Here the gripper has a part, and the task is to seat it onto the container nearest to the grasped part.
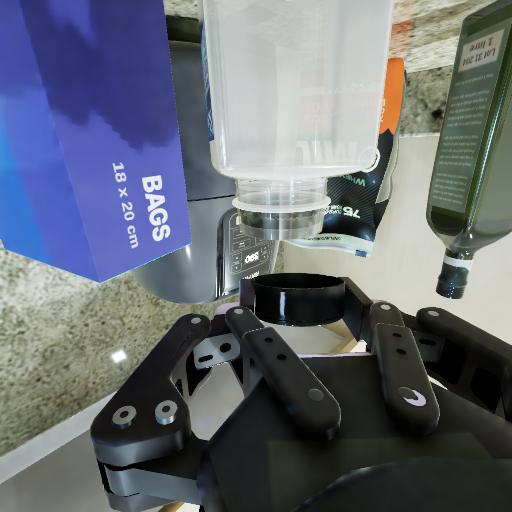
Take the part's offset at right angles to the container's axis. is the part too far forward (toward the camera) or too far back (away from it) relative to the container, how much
too far forward, 12.6 mm
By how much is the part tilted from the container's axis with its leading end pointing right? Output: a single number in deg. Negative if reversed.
-1
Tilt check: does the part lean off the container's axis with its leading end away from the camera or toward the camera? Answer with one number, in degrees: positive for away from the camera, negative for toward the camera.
17
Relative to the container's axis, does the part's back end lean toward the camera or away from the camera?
Toward
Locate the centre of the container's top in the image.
(280, 227)
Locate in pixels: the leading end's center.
(296, 279)
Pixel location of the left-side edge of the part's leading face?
(250, 279)
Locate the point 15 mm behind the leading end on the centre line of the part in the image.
(296, 304)
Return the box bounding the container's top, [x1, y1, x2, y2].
[240, 217, 322, 240]
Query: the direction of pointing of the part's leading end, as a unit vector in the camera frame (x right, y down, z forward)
[-0.01, -1.00, -0.09]
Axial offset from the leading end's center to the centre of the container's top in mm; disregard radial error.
28.0 mm
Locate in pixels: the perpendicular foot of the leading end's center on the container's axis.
(280, 270)
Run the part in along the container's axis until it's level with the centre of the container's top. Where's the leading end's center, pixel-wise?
(297, 234)
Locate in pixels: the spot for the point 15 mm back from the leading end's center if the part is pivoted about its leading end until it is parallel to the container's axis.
(295, 301)
